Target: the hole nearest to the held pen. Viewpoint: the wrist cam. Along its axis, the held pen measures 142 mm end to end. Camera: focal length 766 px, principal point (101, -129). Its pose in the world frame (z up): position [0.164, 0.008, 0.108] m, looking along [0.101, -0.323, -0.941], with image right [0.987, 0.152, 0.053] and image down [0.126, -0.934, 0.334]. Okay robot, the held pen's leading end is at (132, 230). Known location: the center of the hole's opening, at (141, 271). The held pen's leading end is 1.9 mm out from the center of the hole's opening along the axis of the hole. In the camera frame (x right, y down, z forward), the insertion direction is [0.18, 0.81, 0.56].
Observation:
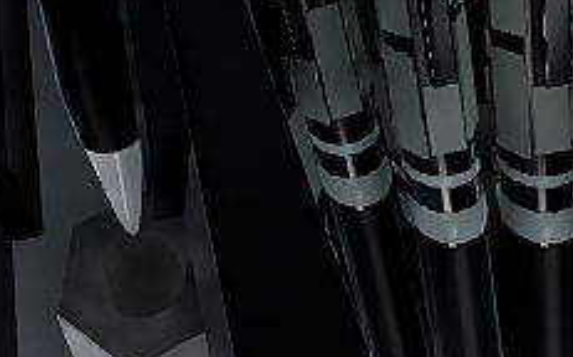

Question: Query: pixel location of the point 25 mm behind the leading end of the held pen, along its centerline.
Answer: (97, 65)
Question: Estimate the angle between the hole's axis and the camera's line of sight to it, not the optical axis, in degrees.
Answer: 29 degrees
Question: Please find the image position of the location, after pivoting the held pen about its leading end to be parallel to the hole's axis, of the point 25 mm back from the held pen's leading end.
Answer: (99, 113)
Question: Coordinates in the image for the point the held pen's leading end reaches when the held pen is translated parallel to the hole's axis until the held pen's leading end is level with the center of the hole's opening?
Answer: (135, 238)
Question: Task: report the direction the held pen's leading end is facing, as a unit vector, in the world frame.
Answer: [0.33, -0.94, 0.11]
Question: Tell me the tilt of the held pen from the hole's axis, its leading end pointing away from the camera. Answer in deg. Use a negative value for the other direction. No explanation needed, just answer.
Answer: -20
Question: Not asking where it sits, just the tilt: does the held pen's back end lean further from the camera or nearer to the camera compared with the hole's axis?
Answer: further
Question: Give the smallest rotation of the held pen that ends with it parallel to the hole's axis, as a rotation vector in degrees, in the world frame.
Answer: [19, 7, 1]
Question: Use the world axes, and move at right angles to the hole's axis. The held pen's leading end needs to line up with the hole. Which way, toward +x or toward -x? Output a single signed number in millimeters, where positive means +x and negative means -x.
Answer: +0.6
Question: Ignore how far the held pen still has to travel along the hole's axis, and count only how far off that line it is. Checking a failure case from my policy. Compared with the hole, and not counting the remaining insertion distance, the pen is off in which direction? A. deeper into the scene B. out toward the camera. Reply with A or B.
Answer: A
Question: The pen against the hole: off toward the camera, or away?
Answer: away
